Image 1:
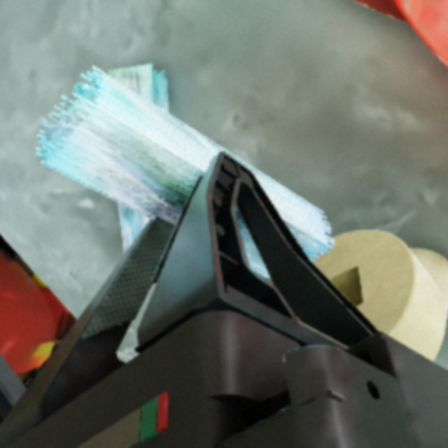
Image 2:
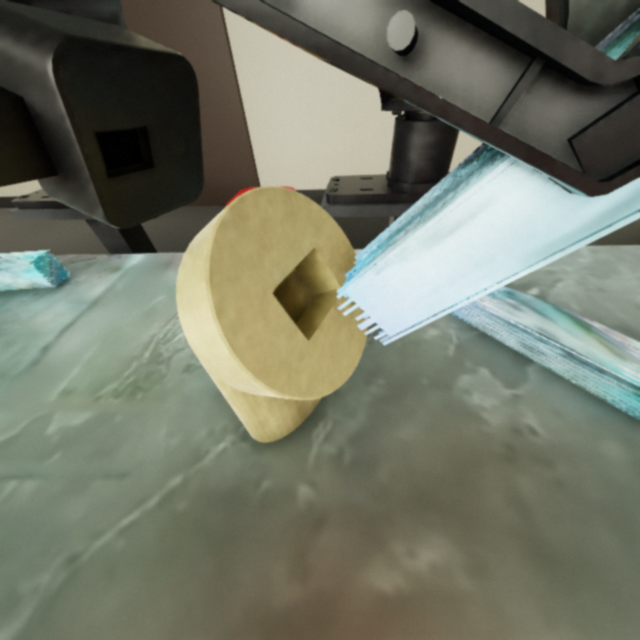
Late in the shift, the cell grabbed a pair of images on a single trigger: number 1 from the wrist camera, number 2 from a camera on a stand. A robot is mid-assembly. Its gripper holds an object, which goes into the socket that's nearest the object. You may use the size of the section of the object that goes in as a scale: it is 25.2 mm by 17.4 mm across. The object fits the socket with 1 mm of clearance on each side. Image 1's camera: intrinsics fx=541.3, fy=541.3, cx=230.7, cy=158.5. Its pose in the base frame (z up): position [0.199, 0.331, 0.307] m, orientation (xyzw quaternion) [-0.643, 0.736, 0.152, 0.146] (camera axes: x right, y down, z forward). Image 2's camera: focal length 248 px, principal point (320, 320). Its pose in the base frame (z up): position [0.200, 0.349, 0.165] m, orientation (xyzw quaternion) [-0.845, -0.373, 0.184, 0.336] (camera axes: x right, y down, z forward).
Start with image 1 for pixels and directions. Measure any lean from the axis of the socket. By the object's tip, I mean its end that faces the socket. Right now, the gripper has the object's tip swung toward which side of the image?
Right
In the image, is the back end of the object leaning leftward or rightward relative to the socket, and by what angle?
Leftward, 15.1°
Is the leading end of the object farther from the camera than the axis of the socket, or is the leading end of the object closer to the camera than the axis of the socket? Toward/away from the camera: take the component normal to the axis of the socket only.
Farther
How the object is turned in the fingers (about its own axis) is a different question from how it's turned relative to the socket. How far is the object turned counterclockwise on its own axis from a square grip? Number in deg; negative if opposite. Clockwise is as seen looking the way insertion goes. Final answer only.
-0.1
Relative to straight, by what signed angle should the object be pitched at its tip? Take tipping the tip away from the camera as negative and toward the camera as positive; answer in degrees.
+12.4°
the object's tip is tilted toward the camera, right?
no
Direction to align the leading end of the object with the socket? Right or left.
Left
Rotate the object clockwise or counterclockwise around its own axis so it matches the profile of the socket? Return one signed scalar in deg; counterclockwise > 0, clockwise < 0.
+0.5
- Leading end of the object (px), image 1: (305, 250)
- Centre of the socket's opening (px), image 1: (328, 298)
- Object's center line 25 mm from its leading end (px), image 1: (256, 222)
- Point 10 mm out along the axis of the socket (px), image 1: (312, 281)
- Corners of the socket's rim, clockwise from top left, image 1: (296, 295), (357, 265), (364, 302), (297, 333)
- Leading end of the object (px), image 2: (366, 296)
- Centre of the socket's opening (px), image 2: (312, 291)
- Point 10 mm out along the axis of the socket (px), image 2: (335, 284)
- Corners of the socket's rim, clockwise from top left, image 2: (315, 245), (343, 290), (309, 342), (270, 293)
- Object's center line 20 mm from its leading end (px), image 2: (431, 250)
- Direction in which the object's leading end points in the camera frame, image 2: [-0.59, 0.45, 0.67]
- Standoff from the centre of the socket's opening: 19.8 mm
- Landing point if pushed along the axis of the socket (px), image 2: (314, 308)
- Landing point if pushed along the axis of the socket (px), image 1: (335, 286)
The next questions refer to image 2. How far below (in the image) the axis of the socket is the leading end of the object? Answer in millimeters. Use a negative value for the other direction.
+5.6
